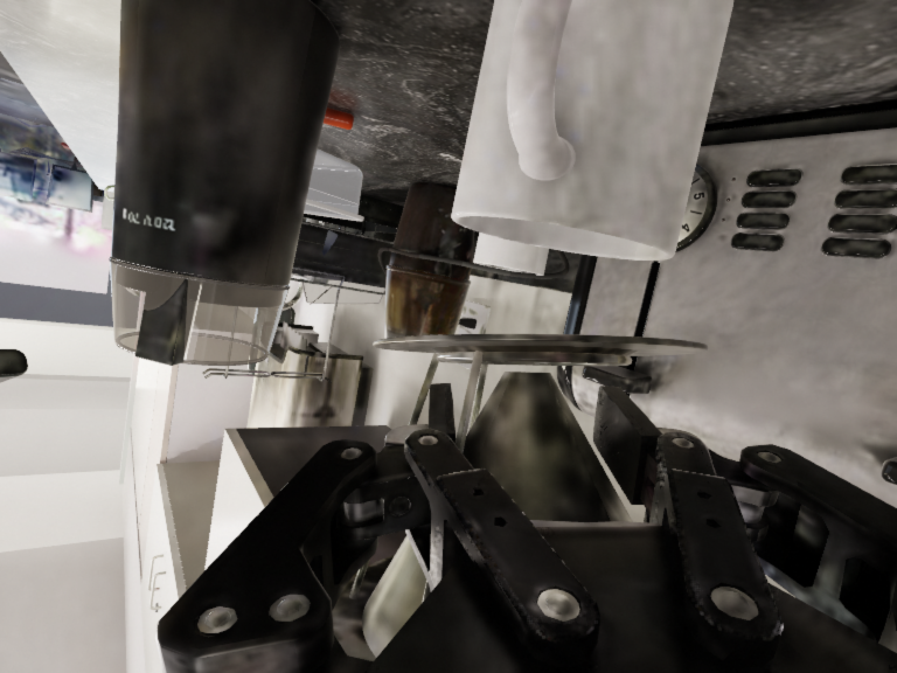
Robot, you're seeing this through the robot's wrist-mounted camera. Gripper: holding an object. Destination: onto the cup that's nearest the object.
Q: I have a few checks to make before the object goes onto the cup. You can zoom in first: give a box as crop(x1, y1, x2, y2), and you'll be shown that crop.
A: crop(280, 0, 820, 540)
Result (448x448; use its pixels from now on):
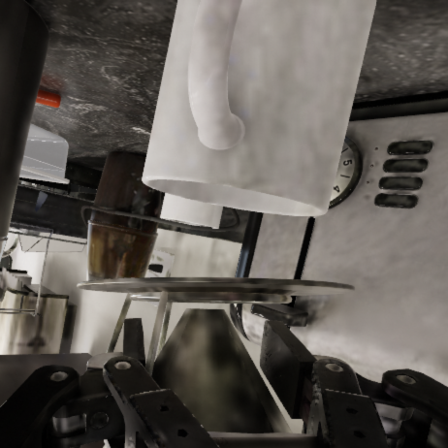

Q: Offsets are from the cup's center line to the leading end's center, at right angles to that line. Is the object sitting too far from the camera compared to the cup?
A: No

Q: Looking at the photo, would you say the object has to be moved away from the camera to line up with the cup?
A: Yes

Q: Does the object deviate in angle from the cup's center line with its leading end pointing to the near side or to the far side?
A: far side

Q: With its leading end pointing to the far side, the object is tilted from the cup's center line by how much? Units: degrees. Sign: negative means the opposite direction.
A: +9.1

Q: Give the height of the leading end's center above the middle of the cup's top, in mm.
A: 37 mm

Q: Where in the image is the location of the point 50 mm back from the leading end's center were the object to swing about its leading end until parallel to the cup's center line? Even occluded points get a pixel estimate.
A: [182, 408]

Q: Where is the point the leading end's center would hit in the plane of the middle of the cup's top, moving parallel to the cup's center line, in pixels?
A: [228, 191]

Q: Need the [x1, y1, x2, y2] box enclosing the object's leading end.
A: [77, 276, 354, 292]

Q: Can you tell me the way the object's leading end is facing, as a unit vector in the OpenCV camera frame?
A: [0.02, -1.00, 0.07]

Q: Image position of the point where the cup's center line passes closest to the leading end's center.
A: [212, 282]

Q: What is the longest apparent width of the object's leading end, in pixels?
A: 277 px

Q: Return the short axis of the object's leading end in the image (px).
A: 16 px
